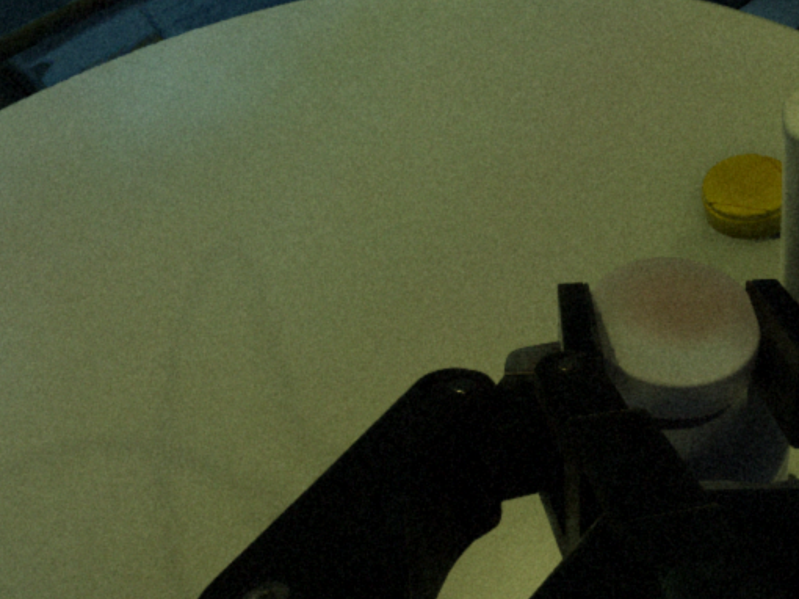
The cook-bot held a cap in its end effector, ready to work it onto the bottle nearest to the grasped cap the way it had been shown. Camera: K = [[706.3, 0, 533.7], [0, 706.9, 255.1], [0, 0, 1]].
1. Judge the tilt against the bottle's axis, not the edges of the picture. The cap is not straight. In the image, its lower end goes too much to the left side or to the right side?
left
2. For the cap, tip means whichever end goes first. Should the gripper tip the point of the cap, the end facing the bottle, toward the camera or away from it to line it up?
Away from it
